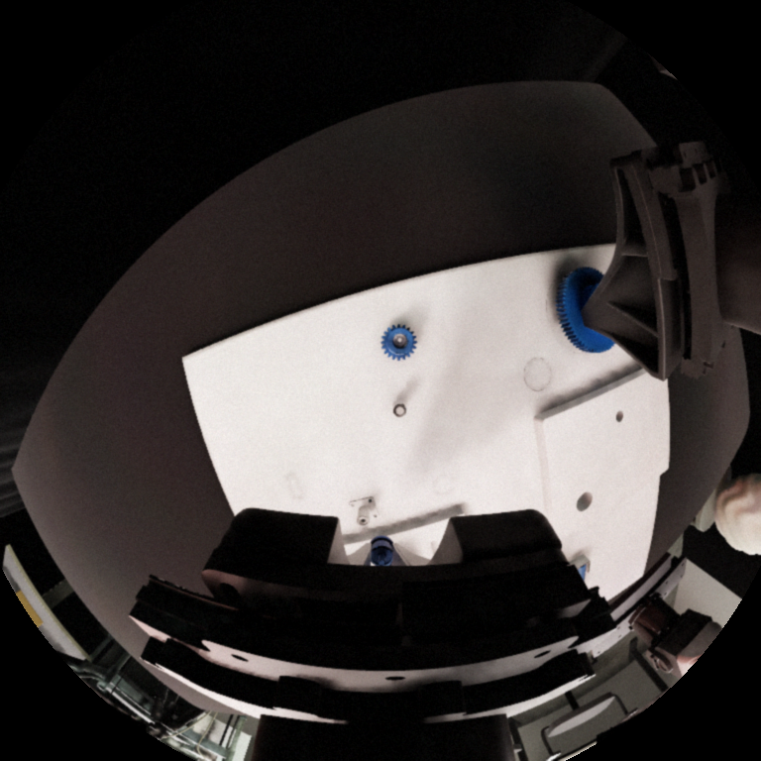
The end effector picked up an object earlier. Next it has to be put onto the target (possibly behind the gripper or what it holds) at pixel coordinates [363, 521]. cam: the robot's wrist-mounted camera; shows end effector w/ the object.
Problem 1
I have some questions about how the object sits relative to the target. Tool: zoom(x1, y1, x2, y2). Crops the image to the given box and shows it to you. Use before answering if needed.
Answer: zoom(330, 500, 430, 600)
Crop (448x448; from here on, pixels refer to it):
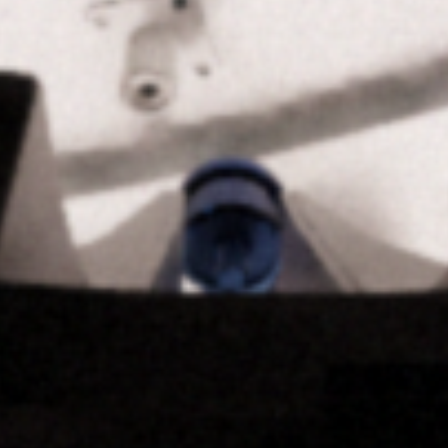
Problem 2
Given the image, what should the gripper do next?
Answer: Swing the object's rear end 12° farther from the camera, pivoting on its leading end. Shift the object 11.6 mm left and 2.8 mm closer to the camera. Then guide it straight on.
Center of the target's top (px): [147, 95]
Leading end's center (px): [230, 204]
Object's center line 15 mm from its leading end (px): [231, 253]
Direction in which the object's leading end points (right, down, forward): [-0.01, 0.15, 0.99]
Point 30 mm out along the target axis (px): [136, 215]
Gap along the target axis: 23.0 mm
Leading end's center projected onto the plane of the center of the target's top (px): [228, 114]
